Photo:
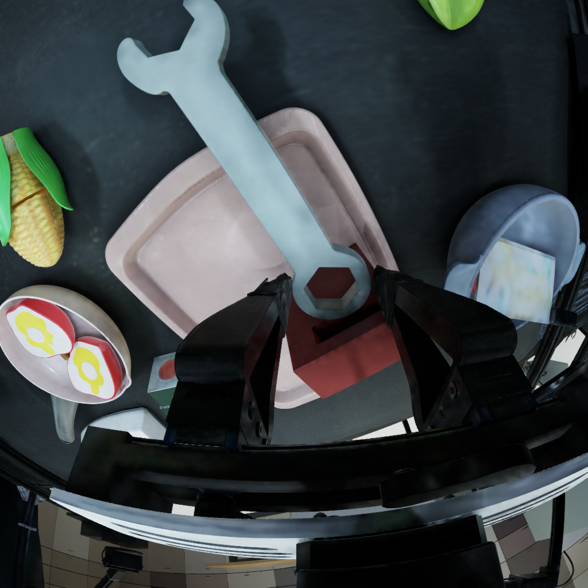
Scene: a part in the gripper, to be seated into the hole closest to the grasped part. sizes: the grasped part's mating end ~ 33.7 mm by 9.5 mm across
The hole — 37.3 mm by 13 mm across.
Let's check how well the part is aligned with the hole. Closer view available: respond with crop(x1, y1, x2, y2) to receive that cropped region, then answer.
crop(140, 110, 440, 410)
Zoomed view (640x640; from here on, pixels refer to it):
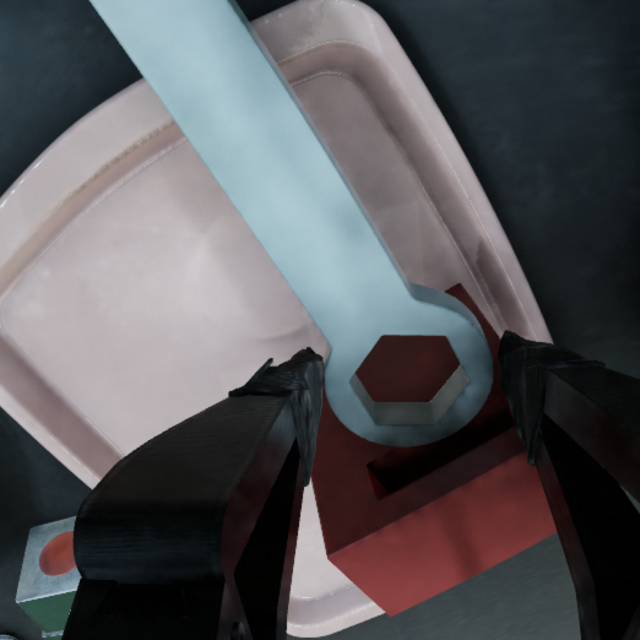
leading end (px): [442, 426]
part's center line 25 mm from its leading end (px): [395, 348]
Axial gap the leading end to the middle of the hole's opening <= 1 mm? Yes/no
yes
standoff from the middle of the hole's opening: 0.7 mm
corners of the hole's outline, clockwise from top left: [366, 464], [498, 389], [518, 423], [377, 501]
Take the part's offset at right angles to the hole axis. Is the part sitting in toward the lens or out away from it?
out
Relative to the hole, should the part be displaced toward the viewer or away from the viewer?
Toward the viewer
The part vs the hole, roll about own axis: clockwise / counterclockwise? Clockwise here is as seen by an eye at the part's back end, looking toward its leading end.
clockwise
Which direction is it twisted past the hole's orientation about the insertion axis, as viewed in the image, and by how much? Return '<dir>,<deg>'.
clockwise,6
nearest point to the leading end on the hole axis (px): [438, 443]
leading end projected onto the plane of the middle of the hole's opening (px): [443, 428]
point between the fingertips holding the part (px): [406, 355]
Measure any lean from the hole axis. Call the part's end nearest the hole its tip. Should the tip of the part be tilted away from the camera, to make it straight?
Yes
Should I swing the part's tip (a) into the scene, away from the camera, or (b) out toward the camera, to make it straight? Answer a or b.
a
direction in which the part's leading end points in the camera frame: [0.51, 0.71, 0.49]
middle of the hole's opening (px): [439, 445]
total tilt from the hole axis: 6°
